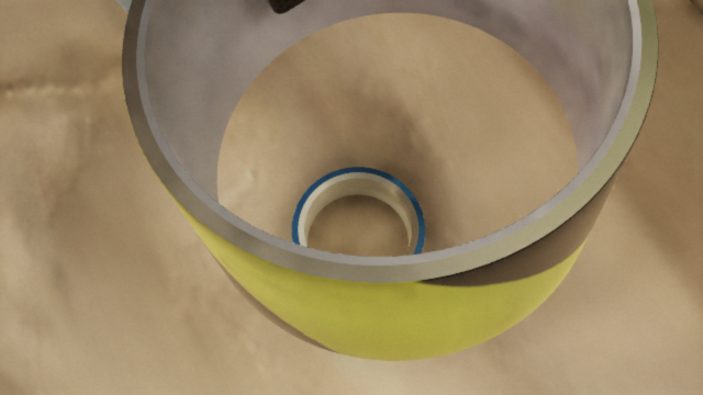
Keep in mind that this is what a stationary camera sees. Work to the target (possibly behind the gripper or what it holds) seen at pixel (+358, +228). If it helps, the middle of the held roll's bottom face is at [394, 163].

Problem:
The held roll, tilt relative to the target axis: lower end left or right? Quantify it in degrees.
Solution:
right, 5°

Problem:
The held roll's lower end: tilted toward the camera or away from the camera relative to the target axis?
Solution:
toward

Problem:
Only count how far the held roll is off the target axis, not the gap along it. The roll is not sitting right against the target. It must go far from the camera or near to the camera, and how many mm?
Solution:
Near to the camera, by 3.6 mm.

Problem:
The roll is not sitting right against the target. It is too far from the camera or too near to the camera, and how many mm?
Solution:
Too far from the camera, by 3.6 mm.

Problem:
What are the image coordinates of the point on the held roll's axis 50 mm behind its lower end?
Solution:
[383, 35]

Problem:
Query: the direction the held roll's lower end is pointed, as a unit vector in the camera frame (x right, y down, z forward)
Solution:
[0.08, 0.38, 0.92]

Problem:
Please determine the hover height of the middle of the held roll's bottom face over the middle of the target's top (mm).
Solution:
37.2 mm

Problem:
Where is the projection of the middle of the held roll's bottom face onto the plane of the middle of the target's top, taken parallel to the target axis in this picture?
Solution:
[387, 217]
